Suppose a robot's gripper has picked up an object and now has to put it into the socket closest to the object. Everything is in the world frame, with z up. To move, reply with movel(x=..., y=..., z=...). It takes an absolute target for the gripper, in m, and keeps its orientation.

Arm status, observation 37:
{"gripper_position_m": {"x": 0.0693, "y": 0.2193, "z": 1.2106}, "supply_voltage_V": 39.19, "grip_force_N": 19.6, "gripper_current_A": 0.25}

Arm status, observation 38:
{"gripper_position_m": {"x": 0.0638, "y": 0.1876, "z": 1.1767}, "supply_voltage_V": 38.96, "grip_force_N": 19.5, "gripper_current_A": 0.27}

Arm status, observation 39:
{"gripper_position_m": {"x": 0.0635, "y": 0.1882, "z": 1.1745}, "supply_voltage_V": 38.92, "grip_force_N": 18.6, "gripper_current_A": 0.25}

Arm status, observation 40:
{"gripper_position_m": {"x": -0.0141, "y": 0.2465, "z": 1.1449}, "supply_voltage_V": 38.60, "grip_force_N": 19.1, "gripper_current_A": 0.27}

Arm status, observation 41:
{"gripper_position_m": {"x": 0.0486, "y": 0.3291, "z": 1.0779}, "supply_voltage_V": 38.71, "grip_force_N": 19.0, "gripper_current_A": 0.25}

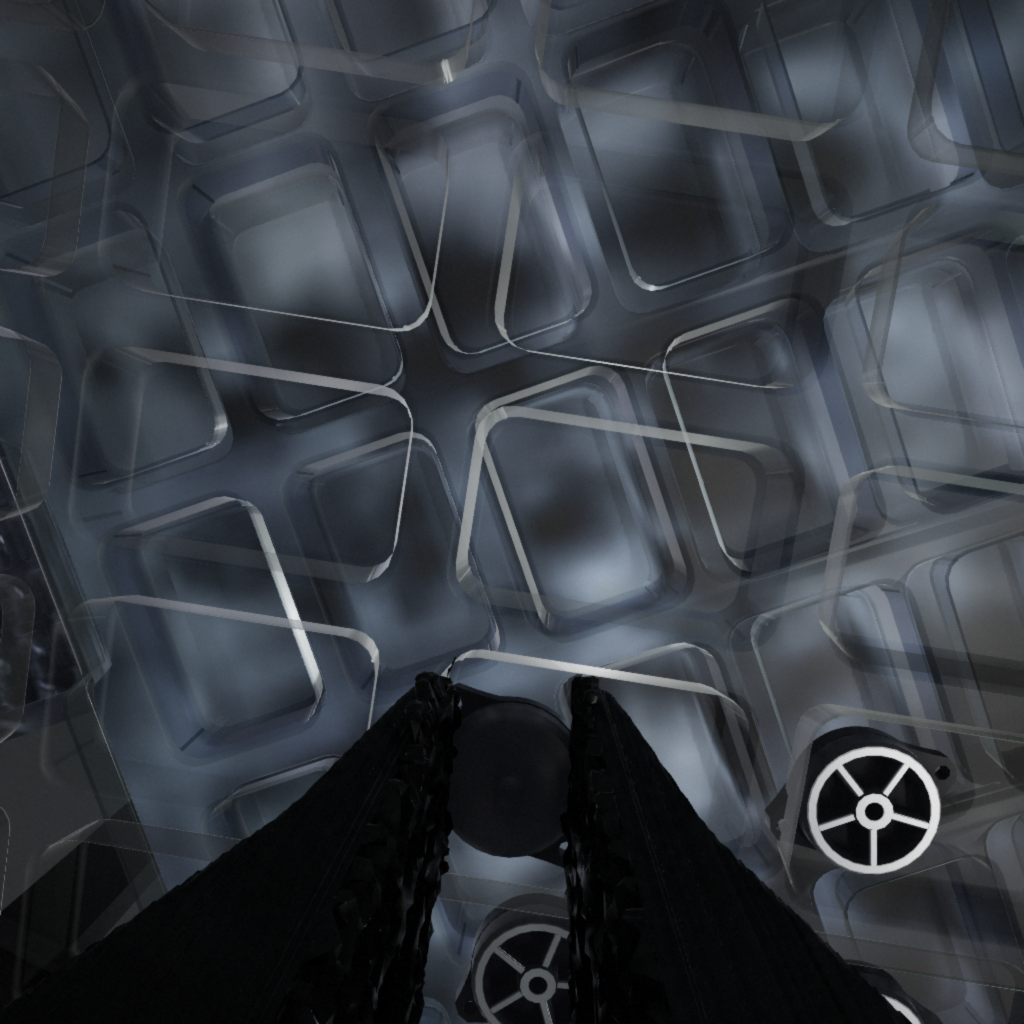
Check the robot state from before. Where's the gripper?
{"x": 0.0486, "y": 0.3291, "z": 1.0779}

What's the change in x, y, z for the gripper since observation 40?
{"x": 0.0627, "y": 0.0826, "z": -0.0670}

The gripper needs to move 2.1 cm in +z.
movel(x=0.0486, y=0.3291, z=1.0989)
